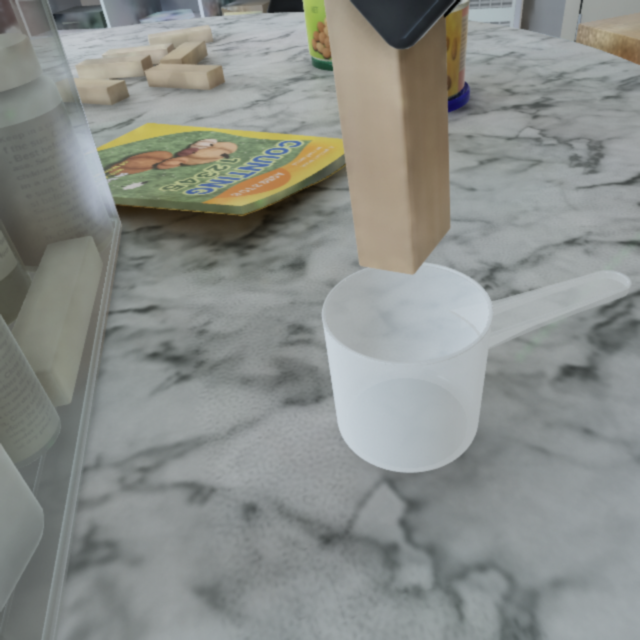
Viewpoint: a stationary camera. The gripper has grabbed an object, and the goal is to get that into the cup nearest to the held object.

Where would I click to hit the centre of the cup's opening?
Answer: (405, 306)
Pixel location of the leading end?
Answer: (406, 247)
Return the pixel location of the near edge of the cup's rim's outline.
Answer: (405, 361)
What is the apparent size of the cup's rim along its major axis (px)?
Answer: 163
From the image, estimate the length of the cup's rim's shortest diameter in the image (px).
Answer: 98
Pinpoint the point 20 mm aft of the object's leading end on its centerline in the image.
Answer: (400, 174)
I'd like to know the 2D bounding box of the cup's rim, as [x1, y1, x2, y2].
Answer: [325, 263, 488, 360]
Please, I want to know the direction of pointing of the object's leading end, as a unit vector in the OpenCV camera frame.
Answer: [0.16, 0.80, 0.58]
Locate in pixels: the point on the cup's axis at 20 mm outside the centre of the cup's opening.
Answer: (404, 244)
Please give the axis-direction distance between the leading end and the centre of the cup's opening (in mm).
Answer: 18.0
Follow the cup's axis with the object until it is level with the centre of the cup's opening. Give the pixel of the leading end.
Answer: (406, 302)
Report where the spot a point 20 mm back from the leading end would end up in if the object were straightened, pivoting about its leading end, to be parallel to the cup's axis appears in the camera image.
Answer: (405, 175)
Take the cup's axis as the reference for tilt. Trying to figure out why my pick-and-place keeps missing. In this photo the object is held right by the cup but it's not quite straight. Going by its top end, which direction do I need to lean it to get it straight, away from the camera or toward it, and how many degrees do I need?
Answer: Toward the camera, 1.9°
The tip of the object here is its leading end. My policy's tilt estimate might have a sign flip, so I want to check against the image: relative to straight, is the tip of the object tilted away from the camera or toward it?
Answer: The tip is tilted toward the camera.
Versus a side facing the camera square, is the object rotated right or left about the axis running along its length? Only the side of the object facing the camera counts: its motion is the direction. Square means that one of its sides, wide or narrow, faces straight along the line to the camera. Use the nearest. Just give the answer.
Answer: left
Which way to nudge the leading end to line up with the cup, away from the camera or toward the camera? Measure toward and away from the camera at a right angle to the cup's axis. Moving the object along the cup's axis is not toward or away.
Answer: toward
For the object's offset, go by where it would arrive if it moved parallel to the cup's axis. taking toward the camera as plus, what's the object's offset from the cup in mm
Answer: -1.8 mm
